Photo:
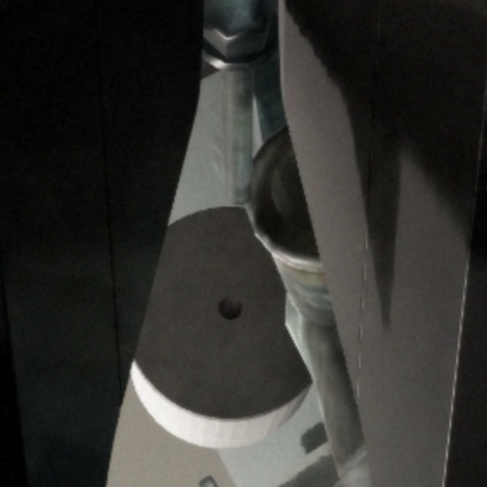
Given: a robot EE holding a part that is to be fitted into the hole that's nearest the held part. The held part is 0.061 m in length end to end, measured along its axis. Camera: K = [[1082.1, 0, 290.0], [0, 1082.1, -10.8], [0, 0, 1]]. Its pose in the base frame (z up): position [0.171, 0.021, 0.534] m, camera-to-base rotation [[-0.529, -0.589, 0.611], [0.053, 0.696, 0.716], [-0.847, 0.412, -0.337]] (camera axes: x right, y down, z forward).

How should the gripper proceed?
Swing the part's rear end 3° right, pivoting on its leading end. Move the part 2 mm right. Then slide it straight in.

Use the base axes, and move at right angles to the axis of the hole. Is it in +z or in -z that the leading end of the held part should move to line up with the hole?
-z

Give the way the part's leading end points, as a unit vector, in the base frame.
[0.24, 0.97, -0.04]

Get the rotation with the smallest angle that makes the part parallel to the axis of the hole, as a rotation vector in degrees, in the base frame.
[2, -1, -2]

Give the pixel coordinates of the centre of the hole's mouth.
(230, 308)

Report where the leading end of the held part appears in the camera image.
(238, 194)

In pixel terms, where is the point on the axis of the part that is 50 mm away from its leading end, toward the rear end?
(237, 49)

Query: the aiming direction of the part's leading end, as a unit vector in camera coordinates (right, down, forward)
[-0.04, 0.52, 0.86]

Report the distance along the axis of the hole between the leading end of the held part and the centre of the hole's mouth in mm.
Hard to tell when looking along the axis: about 59 to 85 mm. A look from the side would settle it.

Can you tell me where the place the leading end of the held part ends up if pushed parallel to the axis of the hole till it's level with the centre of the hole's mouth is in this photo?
(222, 309)
